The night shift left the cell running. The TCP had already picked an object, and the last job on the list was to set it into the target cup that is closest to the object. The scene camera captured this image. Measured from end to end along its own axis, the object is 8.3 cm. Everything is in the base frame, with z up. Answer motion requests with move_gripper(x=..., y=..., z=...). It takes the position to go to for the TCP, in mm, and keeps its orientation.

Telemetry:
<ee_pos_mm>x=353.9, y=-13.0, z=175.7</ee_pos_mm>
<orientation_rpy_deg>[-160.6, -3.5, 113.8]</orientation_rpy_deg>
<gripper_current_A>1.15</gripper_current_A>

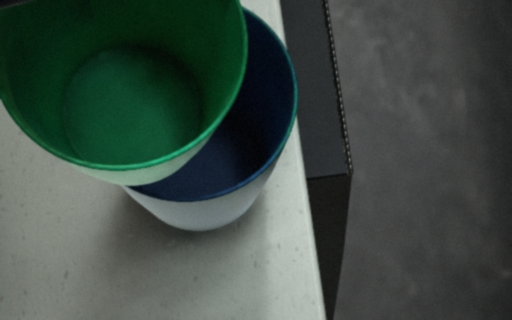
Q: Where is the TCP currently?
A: x=353.9, y=-13.0, z=175.7

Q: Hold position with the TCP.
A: move_gripper(x=353.9, y=-13.0, z=175.7)
